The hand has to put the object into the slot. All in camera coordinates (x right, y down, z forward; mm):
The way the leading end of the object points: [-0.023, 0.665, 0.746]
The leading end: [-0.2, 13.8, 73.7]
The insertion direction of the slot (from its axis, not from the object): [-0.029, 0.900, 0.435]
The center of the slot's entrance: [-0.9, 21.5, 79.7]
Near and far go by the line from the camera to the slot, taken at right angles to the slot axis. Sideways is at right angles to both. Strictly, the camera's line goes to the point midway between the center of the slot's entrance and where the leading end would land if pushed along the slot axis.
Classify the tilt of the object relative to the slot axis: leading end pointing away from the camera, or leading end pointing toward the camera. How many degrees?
away, 22 degrees

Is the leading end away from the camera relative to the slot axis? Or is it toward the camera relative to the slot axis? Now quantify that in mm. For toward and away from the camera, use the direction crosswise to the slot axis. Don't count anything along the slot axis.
toward, 2.0 mm

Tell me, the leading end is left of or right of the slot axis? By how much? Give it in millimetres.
right, 0.5 mm
